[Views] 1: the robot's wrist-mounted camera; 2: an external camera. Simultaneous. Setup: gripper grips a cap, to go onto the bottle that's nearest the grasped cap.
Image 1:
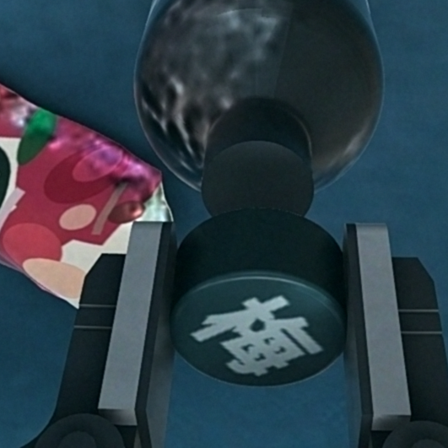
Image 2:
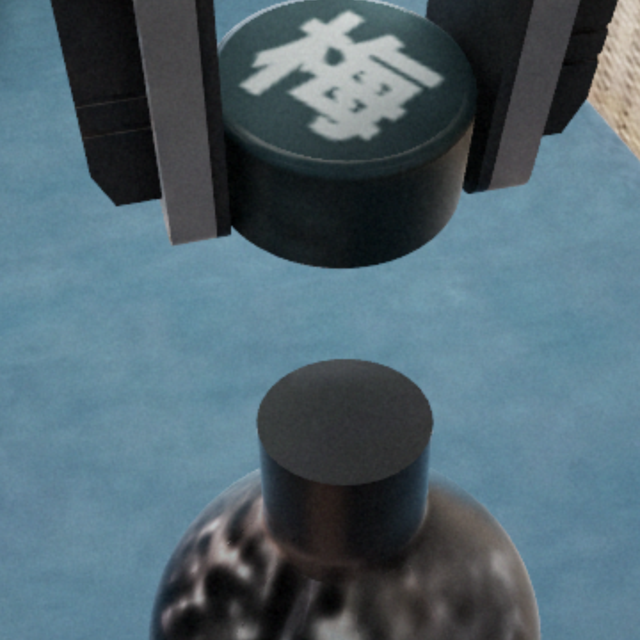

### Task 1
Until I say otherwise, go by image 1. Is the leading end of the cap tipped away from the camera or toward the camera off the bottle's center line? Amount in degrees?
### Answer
Toward, 12°
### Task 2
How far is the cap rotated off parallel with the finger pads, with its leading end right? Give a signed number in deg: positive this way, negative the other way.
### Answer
0
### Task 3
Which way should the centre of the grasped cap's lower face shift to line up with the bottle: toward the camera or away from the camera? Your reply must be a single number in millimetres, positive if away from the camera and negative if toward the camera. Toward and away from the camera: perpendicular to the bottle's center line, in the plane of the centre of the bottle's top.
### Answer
6
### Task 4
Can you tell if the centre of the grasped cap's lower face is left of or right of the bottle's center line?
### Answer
Right
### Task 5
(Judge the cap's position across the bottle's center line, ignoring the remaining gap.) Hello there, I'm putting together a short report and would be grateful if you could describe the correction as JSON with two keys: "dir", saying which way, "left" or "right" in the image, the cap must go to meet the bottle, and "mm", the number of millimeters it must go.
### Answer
{"dir": "left", "mm": 1}
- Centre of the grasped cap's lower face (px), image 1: (259, 267)
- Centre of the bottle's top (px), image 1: (257, 190)
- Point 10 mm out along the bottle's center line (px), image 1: (257, 216)
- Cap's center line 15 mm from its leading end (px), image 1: (258, 337)
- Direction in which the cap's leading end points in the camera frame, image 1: [0.04, -0.63, 0.78]
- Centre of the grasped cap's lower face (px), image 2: (336, 175)
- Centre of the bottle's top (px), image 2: (345, 418)
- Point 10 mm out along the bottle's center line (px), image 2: (345, 364)
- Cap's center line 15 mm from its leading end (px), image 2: (341, 73)
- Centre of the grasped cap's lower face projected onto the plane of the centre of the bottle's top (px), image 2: (338, 387)
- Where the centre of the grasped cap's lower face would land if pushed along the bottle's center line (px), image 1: (260, 165)
